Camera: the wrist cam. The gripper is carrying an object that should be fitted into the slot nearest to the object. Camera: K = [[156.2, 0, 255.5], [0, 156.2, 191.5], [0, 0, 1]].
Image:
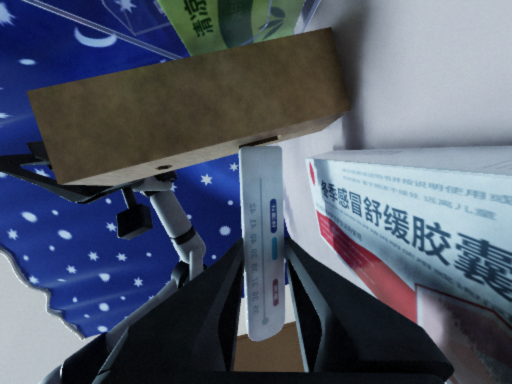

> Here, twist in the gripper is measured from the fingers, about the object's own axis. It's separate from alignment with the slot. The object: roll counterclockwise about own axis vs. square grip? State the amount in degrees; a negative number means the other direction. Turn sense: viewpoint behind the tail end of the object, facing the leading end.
-19

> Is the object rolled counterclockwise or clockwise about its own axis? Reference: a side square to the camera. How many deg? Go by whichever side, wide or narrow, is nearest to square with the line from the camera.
19° clockwise

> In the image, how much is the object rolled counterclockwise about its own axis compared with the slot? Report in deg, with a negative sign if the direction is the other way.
-11

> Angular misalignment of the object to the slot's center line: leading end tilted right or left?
right

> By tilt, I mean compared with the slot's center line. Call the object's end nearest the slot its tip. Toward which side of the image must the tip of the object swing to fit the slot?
Left

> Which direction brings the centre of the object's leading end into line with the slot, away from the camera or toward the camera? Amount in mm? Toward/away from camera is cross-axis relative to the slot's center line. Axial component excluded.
Unclear from this view: probably between 2.0 mm toward and 10.0 mm away. I'd look again from closer, or from another side.

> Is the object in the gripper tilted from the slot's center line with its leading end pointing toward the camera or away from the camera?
toward

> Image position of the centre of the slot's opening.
(259, 142)

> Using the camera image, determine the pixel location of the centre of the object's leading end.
(260, 146)

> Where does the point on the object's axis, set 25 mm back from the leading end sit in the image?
(261, 183)

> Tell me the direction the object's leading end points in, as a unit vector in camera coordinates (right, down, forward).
[-0.04, -0.99, -0.11]

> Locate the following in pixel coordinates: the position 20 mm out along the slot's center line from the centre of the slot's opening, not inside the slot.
(267, 170)

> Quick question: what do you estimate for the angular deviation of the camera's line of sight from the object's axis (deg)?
80

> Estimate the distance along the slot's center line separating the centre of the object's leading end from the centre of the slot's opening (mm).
3.5

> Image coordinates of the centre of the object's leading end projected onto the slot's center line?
(261, 147)

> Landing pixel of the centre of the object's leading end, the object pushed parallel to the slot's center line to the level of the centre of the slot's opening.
(259, 141)
